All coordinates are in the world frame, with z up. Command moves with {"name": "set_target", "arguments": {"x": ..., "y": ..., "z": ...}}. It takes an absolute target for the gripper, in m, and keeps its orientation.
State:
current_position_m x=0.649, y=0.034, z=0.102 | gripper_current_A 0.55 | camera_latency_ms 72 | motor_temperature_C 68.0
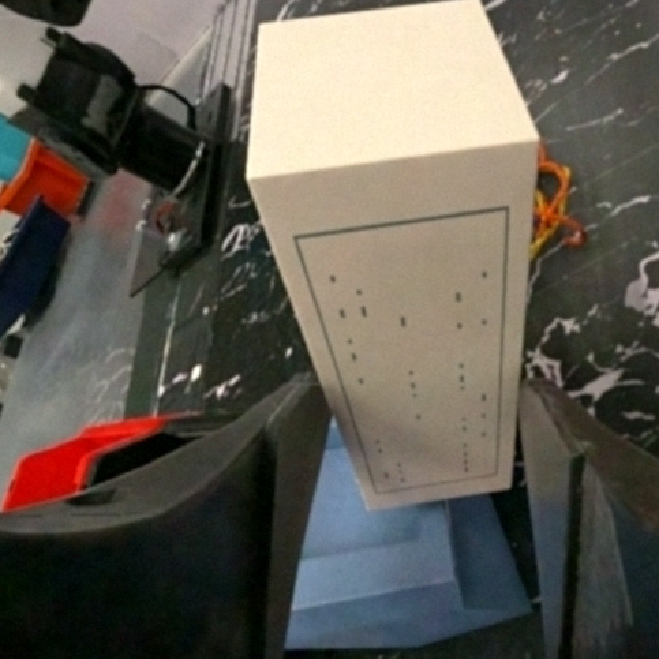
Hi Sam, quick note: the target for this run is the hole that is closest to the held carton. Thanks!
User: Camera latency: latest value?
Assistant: 72 ms
